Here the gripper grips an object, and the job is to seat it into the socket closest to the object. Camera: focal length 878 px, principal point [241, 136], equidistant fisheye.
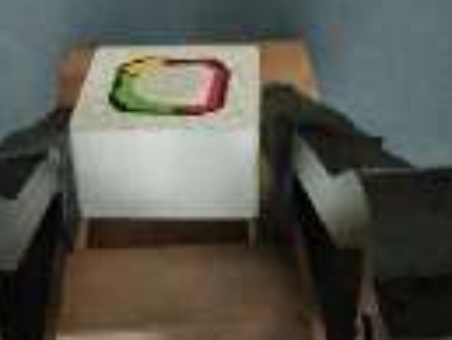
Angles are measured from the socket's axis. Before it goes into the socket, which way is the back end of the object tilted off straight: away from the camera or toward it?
The back end is tilted 6° away from the camera.

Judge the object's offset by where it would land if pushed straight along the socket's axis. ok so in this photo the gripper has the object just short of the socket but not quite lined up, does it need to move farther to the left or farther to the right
farther to the left

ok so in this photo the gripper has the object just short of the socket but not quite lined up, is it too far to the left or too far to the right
too far to the right

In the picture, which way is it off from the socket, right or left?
right

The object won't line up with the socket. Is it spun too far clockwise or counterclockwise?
It's spun 5° too far clockwise.

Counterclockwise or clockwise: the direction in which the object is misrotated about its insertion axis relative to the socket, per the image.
clockwise

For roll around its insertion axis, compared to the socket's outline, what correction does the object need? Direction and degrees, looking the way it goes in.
Counterclockwise 5°

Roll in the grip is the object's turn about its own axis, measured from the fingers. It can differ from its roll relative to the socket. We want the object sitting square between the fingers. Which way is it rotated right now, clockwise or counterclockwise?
Right now it's rotated clockwise, by 6°.
